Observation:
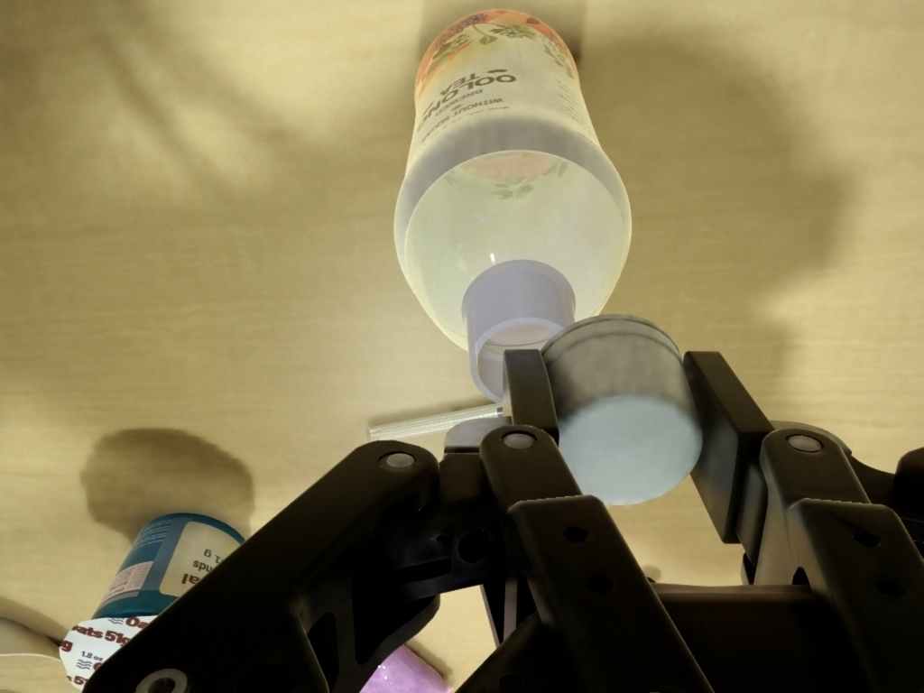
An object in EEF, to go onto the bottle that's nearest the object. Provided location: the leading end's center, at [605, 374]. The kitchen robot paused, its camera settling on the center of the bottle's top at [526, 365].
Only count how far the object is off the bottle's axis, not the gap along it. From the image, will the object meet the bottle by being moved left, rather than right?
Yes
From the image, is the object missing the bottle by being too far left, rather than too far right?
No
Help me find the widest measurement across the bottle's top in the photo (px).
113 px
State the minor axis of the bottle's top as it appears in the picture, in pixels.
91 px
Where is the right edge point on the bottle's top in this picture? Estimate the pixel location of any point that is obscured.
[583, 355]
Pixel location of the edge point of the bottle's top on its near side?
[516, 317]
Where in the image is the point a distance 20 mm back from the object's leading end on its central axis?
[619, 437]
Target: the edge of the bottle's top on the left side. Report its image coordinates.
[470, 374]
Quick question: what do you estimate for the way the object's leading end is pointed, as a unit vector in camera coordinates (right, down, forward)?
[0.01, -0.58, 0.82]
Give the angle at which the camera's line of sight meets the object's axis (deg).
38°
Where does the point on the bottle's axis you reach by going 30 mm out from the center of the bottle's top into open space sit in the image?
[536, 458]
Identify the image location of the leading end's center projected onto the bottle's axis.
[528, 383]
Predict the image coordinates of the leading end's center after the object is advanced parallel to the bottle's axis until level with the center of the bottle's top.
[601, 356]
